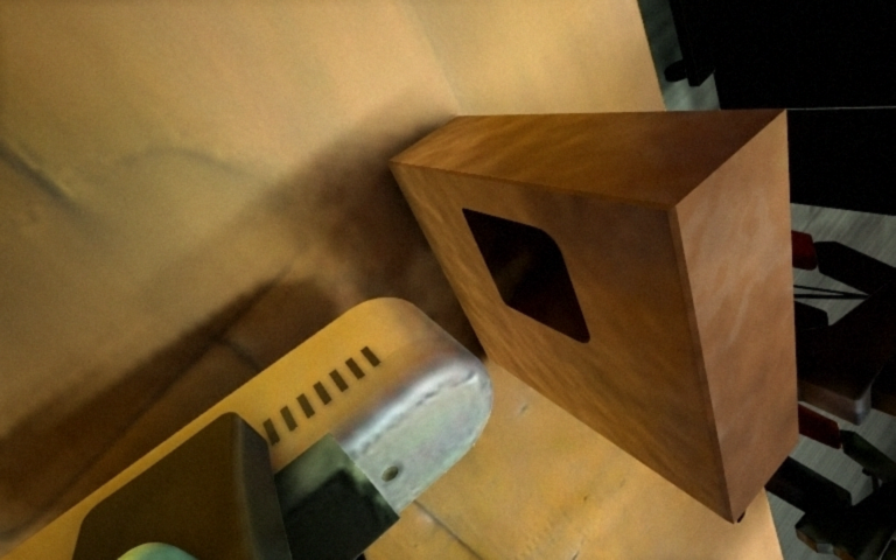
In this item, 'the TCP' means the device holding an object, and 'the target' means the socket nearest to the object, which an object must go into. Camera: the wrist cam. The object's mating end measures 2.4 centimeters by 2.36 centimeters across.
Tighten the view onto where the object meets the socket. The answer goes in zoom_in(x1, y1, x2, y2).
zoom_in(240, 120, 680, 560)
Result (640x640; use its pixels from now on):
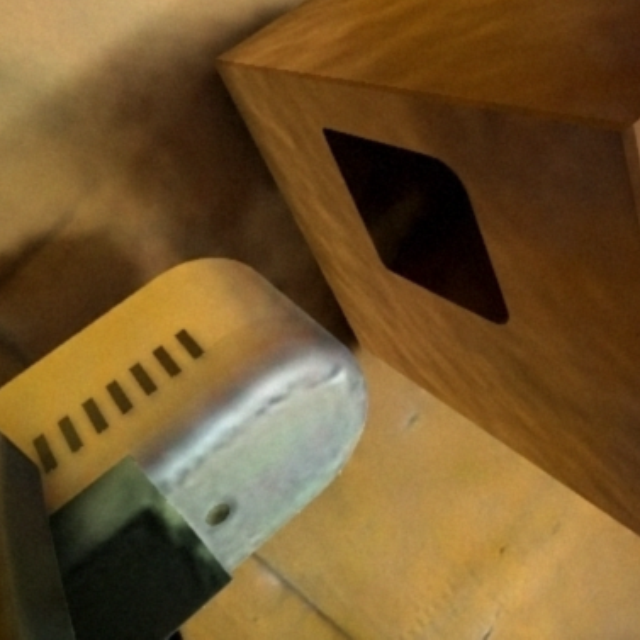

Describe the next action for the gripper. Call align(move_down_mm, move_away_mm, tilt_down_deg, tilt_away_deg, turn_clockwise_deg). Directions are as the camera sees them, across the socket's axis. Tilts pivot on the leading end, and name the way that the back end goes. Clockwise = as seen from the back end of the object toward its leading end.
align(-1.6, -1.8, 1, -1, -8)
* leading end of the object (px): (313, 324)
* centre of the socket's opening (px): (413, 225)
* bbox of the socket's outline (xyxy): [319, 125, 516, 334]
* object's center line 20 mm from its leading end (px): (179, 431)
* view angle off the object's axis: 78°
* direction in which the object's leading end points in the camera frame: [0.77, -0.57, 0.28]
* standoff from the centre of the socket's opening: 0.0179 m
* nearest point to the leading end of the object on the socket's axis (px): (307, 312)
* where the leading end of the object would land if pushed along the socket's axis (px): (416, 238)
